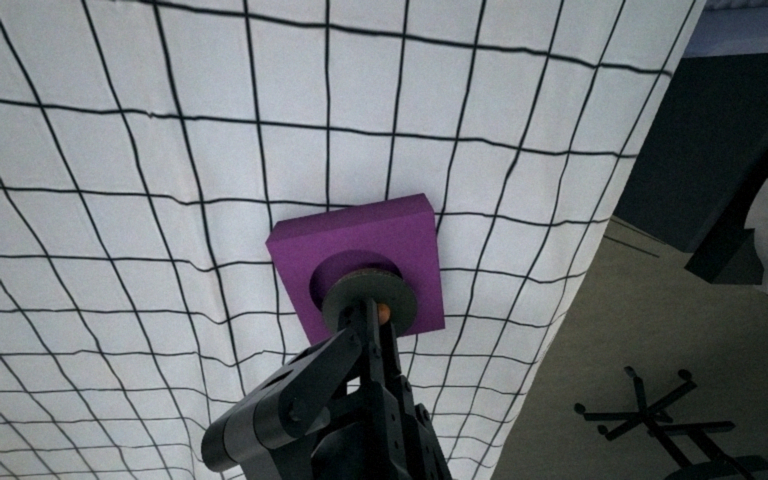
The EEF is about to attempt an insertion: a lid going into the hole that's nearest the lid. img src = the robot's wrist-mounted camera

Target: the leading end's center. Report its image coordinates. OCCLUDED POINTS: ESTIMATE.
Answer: (369, 300)
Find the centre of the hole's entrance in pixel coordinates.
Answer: (357, 289)
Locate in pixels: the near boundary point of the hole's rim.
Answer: (355, 249)
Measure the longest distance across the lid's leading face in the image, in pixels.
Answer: 80
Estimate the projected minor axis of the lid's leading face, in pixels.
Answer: 62
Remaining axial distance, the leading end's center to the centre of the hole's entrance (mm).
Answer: 1.1 mm
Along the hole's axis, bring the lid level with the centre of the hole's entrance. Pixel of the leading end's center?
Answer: (369, 299)
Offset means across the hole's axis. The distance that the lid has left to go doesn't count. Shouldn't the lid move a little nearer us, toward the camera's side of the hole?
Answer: Yes
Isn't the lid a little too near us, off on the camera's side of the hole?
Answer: No
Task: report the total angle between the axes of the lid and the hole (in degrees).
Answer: 1
